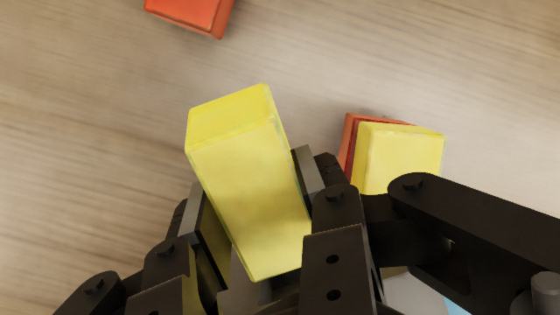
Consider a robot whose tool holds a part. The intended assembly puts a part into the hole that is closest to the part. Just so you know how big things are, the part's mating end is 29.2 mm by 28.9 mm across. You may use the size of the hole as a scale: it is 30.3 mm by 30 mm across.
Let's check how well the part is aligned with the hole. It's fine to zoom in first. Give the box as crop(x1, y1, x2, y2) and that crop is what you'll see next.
crop(140, 35, 420, 315)
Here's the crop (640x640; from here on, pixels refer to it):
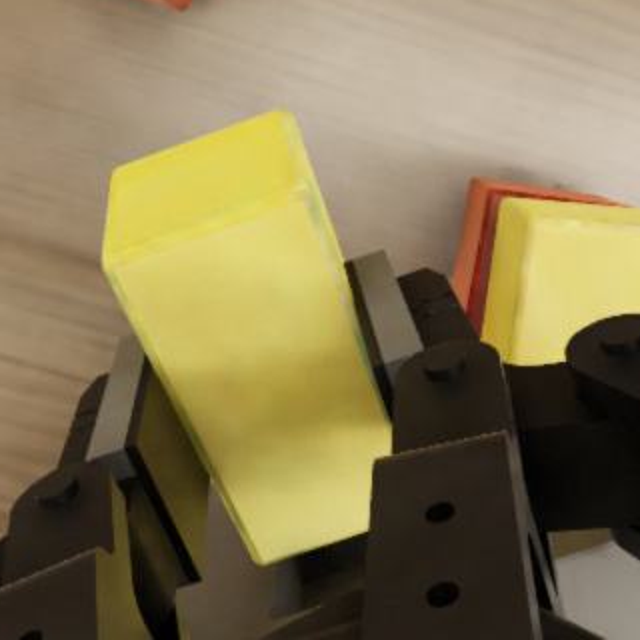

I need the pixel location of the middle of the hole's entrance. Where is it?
[359, 548]

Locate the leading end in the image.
[330, 481]

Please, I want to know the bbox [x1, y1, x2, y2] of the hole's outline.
[268, 485, 453, 622]

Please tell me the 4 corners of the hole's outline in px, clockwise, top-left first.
[282, 537], [436, 485], [453, 561], [268, 622]

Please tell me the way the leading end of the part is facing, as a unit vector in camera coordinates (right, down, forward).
[0.30, 0.80, 0.52]

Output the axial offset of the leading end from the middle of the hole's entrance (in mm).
11.2 mm

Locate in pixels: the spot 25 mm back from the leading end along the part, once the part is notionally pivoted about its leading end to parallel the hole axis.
[278, 348]

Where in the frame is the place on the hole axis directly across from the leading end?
[336, 489]

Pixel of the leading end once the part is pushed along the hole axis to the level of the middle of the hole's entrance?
[353, 539]

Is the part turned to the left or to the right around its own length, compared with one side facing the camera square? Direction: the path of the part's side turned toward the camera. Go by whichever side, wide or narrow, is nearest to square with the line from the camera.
Left

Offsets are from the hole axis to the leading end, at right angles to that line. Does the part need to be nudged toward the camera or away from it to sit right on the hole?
Toward it

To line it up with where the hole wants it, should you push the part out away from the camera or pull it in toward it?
Pull in

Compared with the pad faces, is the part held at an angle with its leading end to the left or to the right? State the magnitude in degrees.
Right, 0.1°

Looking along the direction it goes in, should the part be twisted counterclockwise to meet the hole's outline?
No.

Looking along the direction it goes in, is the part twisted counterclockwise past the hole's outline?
Yes.

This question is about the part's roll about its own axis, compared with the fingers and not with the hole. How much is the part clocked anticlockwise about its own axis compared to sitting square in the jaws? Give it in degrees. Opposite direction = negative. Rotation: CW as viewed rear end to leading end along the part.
1.3

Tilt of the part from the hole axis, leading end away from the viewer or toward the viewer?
Away

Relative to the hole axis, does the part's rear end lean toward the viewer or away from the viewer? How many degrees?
Toward, 22.4°
